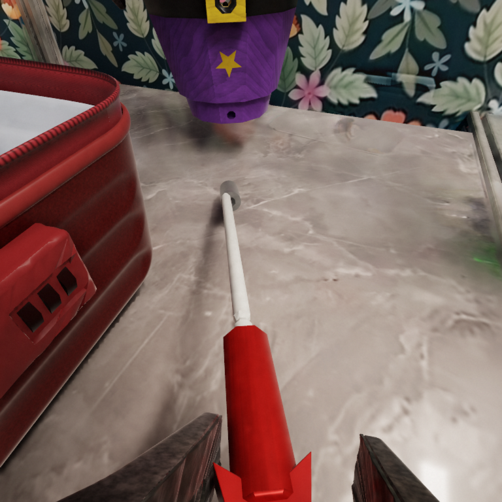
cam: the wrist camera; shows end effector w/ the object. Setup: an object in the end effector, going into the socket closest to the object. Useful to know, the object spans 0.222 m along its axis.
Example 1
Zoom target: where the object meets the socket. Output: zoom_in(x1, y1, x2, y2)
zoom_in(170, 140, 270, 240)
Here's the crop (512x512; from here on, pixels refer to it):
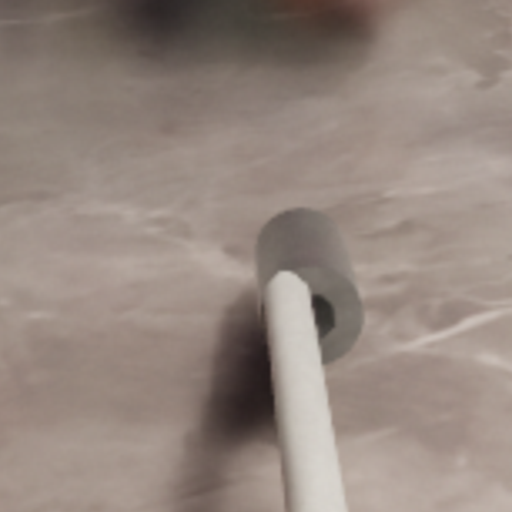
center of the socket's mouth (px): (312, 317)
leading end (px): (284, 277)
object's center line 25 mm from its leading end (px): (292, 338)
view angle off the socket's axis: 16.8°
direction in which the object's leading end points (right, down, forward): [-0.11, -0.47, 0.88]
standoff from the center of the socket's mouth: 2 mm
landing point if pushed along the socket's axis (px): (283, 273)
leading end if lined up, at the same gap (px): (313, 321)
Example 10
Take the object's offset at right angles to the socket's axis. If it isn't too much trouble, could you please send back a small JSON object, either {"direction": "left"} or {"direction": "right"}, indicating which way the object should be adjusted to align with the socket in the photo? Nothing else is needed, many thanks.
{"direction": "right"}
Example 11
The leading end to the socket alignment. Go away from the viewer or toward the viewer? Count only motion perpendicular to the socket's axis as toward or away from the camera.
away
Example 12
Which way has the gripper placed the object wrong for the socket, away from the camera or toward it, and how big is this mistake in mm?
Toward the camera, 7 mm.
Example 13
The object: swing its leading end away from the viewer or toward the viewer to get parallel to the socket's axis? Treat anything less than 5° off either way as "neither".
neither
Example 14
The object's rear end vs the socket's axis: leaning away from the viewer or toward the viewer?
away
